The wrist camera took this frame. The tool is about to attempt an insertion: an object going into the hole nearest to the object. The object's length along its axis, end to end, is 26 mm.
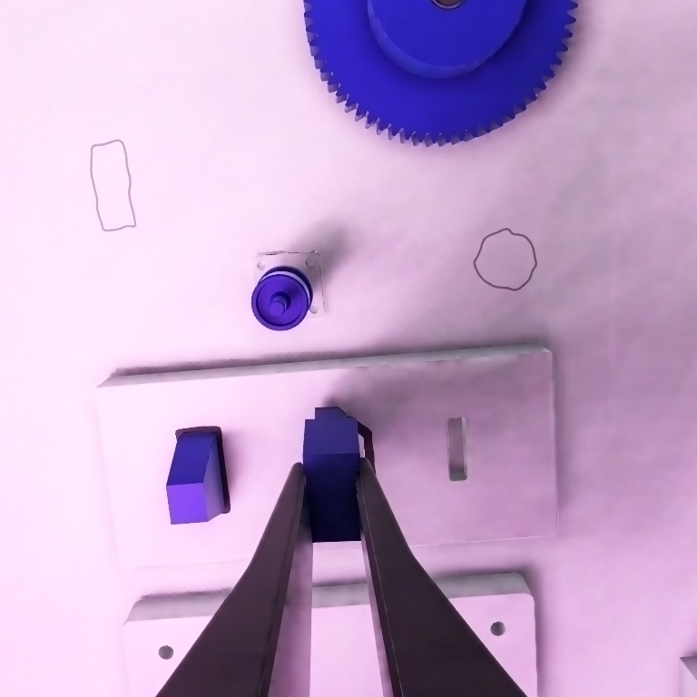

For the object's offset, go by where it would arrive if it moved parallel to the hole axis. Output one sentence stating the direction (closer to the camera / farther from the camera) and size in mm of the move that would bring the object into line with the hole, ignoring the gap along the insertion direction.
Move it 7.1 mm farther from the camera.

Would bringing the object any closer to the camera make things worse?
Yes

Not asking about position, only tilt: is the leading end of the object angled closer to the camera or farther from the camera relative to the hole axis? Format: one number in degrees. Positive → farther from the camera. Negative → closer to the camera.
-6

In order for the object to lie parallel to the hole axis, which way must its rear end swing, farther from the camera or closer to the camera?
Closer

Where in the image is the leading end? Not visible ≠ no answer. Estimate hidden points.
[331, 436]

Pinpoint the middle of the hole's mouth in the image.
[346, 459]

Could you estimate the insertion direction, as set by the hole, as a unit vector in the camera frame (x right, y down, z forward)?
[0.00, -0.15, 0.99]

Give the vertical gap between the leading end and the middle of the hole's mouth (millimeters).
2.1 mm

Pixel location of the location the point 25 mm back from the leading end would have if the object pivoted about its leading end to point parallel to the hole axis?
[331, 482]

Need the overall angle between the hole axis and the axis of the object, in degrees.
6°
